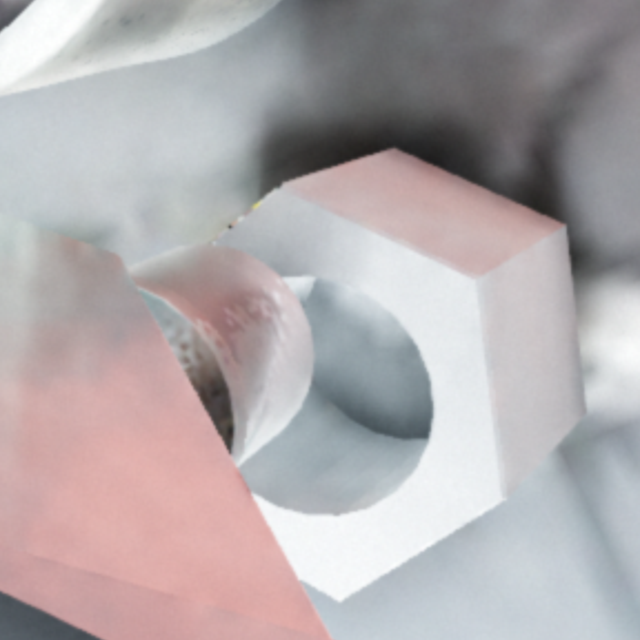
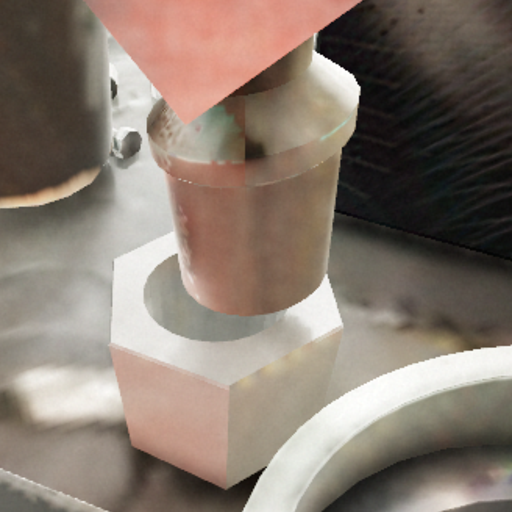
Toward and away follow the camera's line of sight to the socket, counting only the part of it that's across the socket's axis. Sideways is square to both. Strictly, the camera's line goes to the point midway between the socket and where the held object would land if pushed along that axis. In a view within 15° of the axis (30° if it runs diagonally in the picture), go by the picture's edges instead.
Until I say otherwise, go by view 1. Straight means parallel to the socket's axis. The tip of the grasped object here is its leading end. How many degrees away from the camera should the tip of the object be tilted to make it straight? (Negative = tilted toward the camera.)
-4°

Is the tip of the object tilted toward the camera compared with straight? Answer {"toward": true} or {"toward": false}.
{"toward": false}

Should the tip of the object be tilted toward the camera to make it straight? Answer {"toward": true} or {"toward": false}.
{"toward": true}

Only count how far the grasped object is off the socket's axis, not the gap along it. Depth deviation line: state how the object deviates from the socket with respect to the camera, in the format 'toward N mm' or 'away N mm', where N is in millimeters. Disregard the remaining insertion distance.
away 1 mm

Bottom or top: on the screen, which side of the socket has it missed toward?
top

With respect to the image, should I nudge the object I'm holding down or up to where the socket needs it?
down
